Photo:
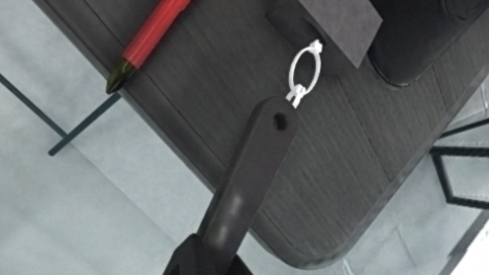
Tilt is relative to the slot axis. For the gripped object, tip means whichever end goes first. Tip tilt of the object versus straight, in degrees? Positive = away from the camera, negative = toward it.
+5°

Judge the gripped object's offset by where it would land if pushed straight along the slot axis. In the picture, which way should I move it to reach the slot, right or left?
left

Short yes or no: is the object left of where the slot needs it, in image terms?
No

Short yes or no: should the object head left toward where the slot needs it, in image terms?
Yes

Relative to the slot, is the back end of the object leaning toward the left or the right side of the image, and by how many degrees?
Toward the right side, 2 degrees
